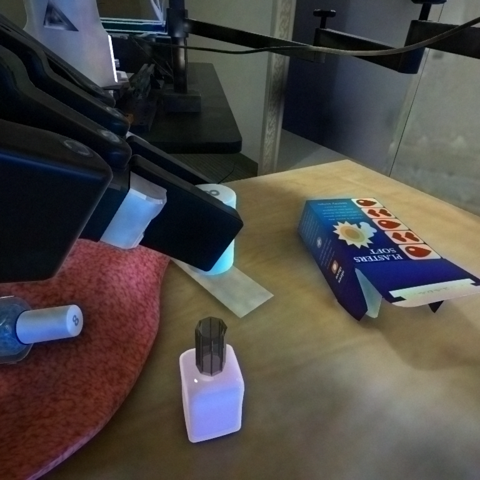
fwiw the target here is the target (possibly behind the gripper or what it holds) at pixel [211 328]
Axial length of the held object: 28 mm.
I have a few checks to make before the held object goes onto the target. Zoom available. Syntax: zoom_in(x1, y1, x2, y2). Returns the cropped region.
zoom_in(110, 150, 330, 370)
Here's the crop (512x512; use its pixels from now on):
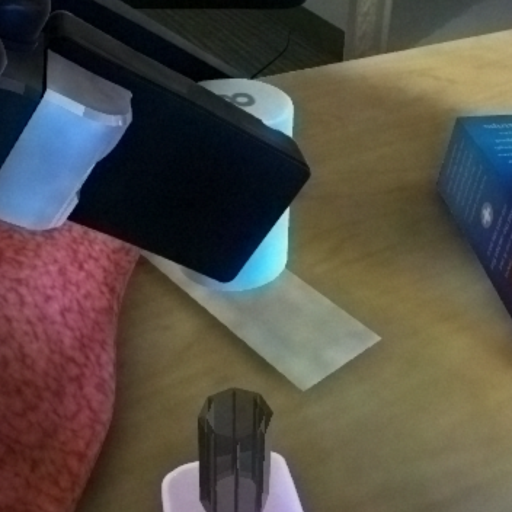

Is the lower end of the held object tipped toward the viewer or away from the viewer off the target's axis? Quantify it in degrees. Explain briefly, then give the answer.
Lower end at [231, 256]
20 mm back along its center line: [232, 146]
If it were straight, that would be at [231, 148]
The difference has a component of 1.1 px away from the viewer
At about 3.3 px/mm, that's 1.1 / 3.3 = 0.3 mm
Its rear end leans asin(0.3 / 20) = 1° that way, so its lower end points toward the viewer
Answer: 1 deg toward

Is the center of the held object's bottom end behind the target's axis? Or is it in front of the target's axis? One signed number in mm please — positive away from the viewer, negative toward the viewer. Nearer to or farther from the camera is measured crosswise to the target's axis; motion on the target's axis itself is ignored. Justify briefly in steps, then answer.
Lower end at [231, 256], target at [235, 414]
Gap along the axis ≈ 33.3 mm
Pushed straight on, it lands at [231, 401]
Its miss has a component of 13.7 px away from the viewer
Scale that way ≈ 4.18 px/mm
Offset = 13.7 / 4.18 = 3.3 mm
Answer: +3.3

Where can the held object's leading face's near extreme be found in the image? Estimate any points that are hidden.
[231, 291]

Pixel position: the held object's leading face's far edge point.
[231, 226]

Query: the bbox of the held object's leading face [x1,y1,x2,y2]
[175, 226, 286, 291]

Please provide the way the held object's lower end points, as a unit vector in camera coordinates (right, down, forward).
[-0.06, 0.84, 0.54]

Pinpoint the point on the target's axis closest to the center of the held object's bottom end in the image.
[235, 269]
